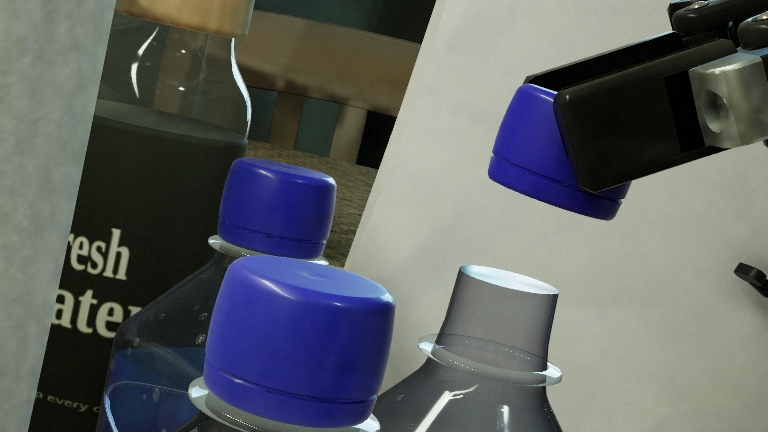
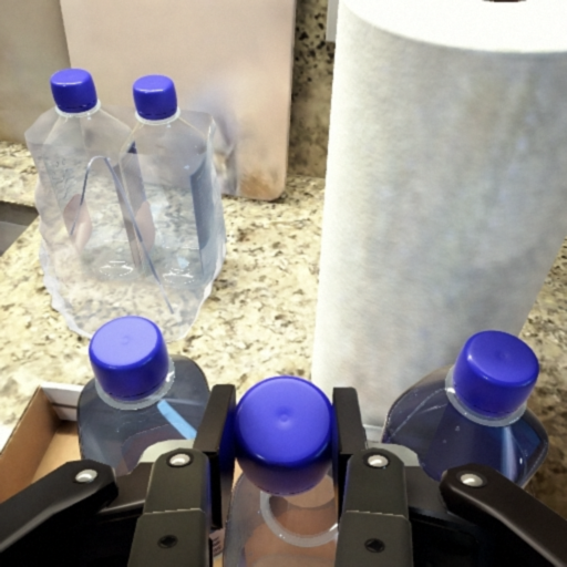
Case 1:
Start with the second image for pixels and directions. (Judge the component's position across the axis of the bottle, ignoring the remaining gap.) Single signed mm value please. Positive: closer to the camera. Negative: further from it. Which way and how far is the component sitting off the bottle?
2.8
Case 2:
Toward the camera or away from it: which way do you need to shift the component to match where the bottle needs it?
Away
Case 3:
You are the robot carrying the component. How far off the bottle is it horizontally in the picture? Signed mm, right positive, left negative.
-7.7 mm
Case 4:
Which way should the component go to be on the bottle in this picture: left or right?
right
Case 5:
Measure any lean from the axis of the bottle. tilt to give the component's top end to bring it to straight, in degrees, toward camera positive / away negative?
-6°
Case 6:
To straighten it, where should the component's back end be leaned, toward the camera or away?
It should be leaned away from the camera.
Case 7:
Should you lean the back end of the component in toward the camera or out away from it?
away
